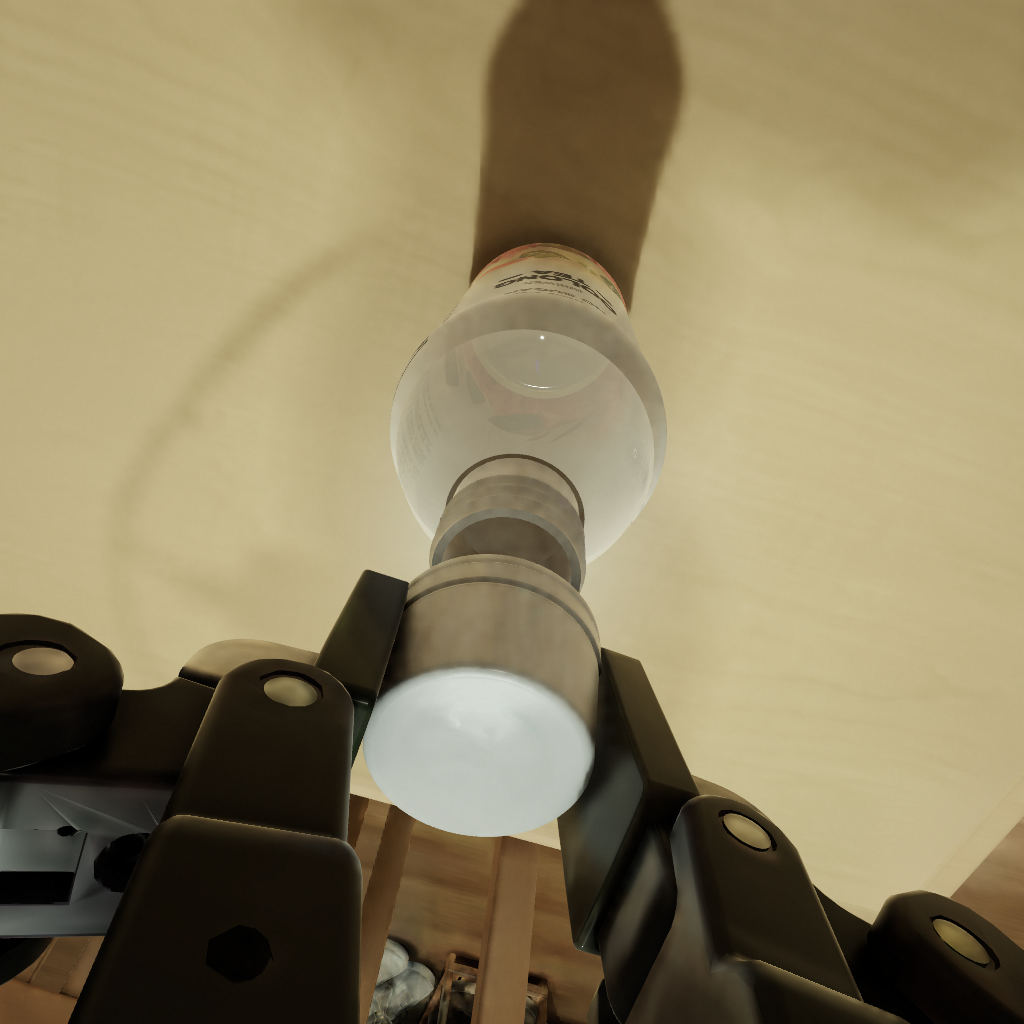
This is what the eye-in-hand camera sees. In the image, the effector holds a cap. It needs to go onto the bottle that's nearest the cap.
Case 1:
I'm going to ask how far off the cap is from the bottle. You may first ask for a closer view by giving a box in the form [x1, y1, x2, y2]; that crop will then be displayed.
[330, 370, 700, 740]
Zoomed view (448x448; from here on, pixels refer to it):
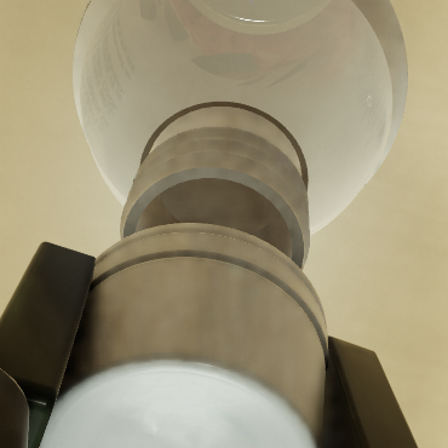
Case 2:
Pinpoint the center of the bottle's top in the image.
[212, 248]
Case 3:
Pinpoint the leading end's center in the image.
[197, 332]
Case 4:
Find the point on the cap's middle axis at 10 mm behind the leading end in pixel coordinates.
[189, 385]
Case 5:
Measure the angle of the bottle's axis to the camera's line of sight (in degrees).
32
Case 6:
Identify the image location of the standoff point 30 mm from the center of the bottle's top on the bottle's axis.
[189, 396]
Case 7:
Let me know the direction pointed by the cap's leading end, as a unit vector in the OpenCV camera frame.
[0.06, -0.45, 0.89]
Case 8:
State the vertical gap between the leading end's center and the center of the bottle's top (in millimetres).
12
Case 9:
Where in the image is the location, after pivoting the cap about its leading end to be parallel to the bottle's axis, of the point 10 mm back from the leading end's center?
[188, 385]
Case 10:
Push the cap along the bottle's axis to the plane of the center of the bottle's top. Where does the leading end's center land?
[205, 278]
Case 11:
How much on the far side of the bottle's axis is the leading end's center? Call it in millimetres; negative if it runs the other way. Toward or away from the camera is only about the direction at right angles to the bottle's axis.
5
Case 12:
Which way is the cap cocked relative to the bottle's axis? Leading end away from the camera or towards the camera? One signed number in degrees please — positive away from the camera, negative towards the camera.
-1
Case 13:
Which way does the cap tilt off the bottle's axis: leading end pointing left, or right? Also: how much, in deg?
1 degree left
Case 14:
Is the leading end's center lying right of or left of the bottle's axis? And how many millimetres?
0 mm
